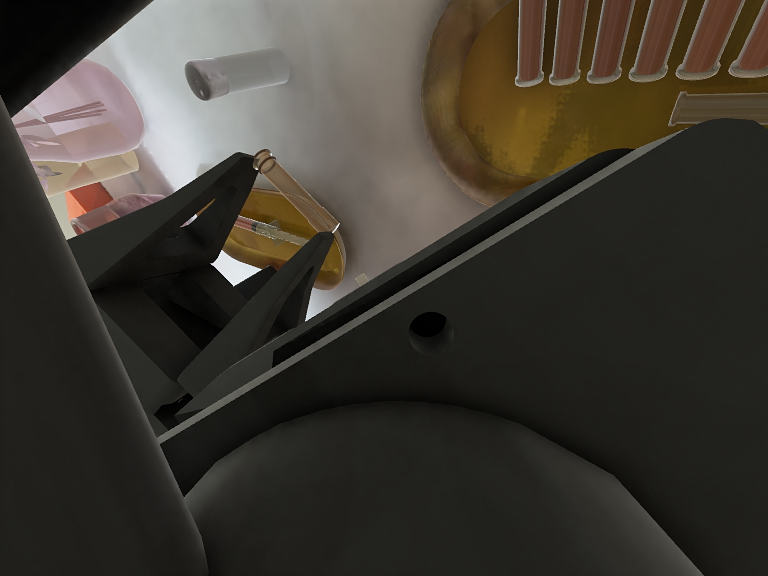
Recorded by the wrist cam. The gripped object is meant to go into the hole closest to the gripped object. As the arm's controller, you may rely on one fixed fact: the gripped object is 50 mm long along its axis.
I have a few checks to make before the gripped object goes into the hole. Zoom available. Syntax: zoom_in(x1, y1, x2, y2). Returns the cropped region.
zoom_in(280, 200, 380, 300)
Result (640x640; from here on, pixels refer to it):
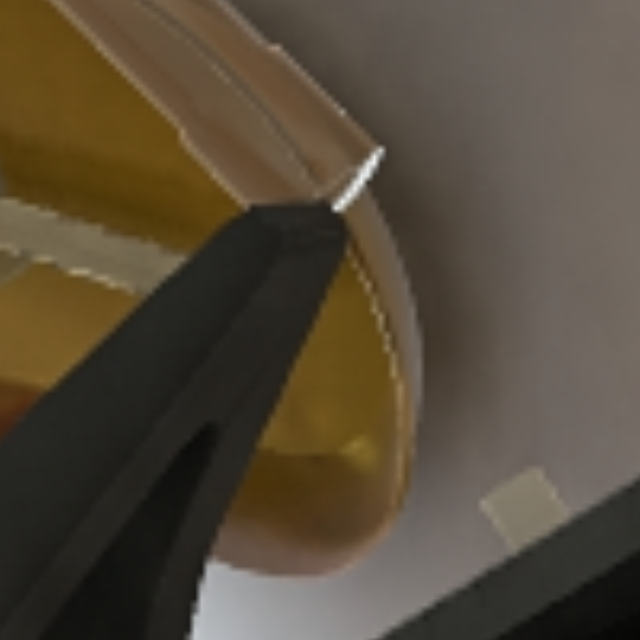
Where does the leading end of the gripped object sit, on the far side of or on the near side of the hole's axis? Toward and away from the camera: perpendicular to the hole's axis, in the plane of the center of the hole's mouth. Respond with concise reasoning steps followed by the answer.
Leading end at (507, 480), hole at (329, 194)
Gap along the axis ≈ 22.0 mm
Pushed straight in, it lands at (244, 237)
Its miss has a component of 33.7 px to the near side
Scale that way ≈ 3.42 px/mm
Offset = 33.7 / 3.42 = 9.9 mm
Answer: near side
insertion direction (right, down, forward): [-0.73, -0.68, -0.02]
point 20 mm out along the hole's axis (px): (551, 400)
